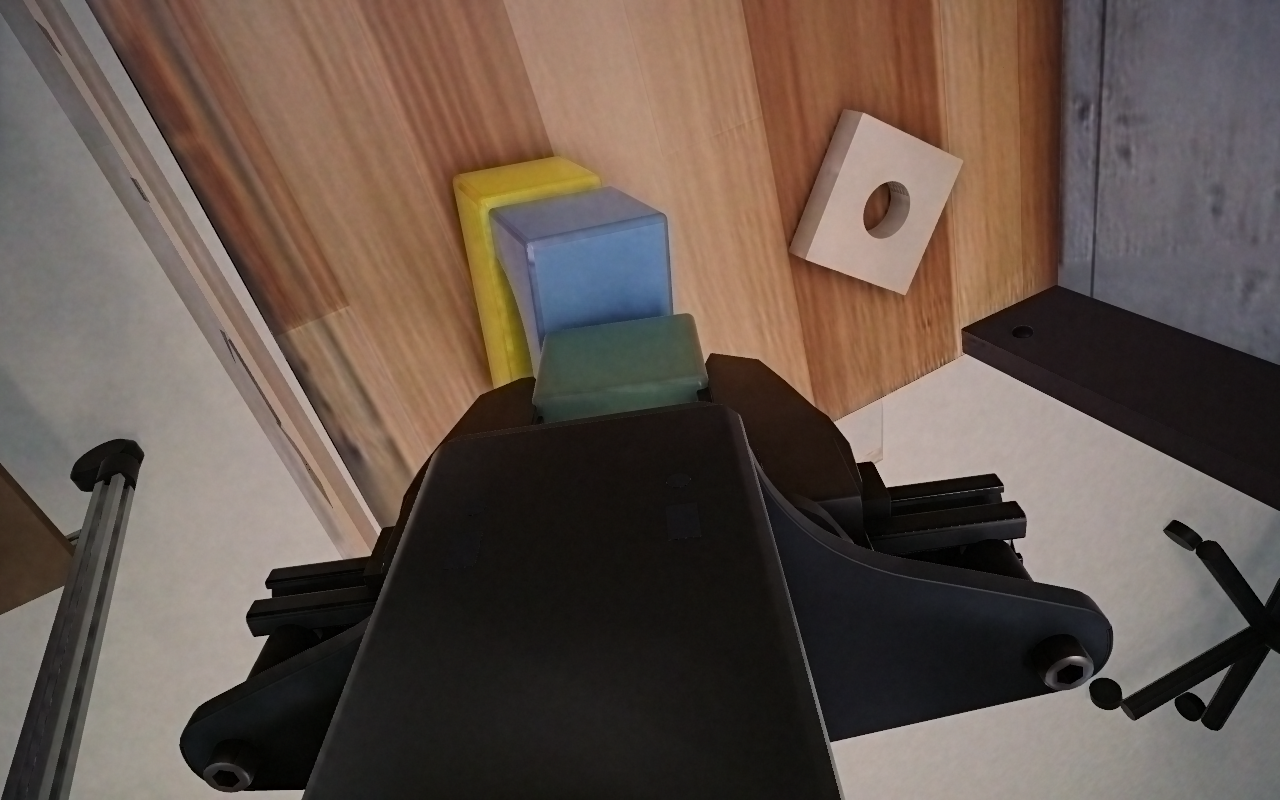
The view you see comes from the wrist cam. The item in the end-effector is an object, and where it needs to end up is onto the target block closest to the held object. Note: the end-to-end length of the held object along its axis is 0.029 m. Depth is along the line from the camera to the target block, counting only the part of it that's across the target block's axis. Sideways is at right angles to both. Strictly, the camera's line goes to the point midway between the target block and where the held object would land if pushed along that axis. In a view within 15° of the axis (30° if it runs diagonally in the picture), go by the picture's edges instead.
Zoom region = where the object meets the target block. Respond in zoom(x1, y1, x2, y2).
zoom(390, 40, 940, 590)
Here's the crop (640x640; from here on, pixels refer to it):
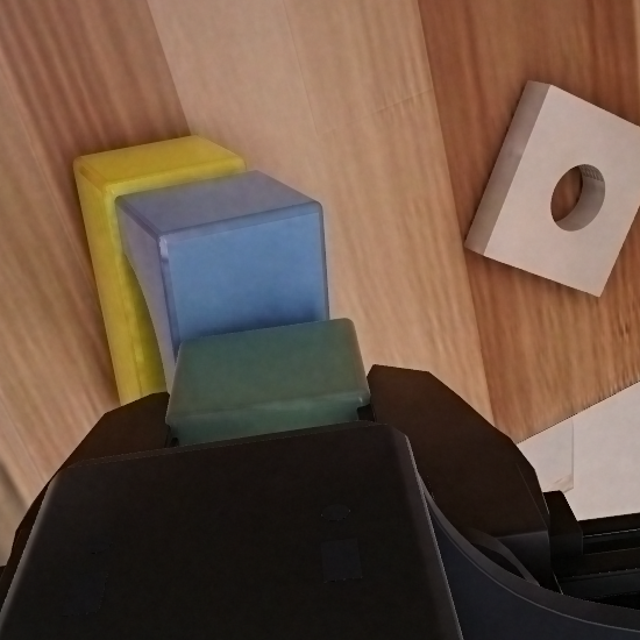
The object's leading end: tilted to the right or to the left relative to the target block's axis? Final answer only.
right
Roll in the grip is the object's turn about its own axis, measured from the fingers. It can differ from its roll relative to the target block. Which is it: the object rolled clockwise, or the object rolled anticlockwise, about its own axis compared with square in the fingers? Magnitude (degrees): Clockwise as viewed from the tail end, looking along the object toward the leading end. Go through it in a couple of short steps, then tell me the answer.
Across its leading end, its midline runs from (194, 412) to (361, 390)
Square in the fingers, that would run from (194, 413) to (361, 389)
So it's rolled about 1° clockwise
Answer: clockwise, 1 deg
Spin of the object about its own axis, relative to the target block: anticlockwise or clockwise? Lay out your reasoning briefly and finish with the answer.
Across its leading end, its midline runs from (194, 412) to (361, 390)
Matched to the target block, that would run from (193, 409) to (361, 394)
So it's rolled about 3° anticlockwise
Answer: anticlockwise
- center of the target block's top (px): (261, 383)
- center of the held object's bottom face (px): (277, 401)
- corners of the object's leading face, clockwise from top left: (178, 337), (352, 313), (369, 461), (208, 482)
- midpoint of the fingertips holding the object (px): (278, 446)
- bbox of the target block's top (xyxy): [156, 201, 344, 546]
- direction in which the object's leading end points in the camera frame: [-0.03, -0.46, 0.89]
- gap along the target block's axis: 7.4 mm
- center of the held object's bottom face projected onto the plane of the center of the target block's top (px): (261, 385)
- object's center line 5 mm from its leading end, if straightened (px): (289, 413)
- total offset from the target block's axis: 0.3 mm
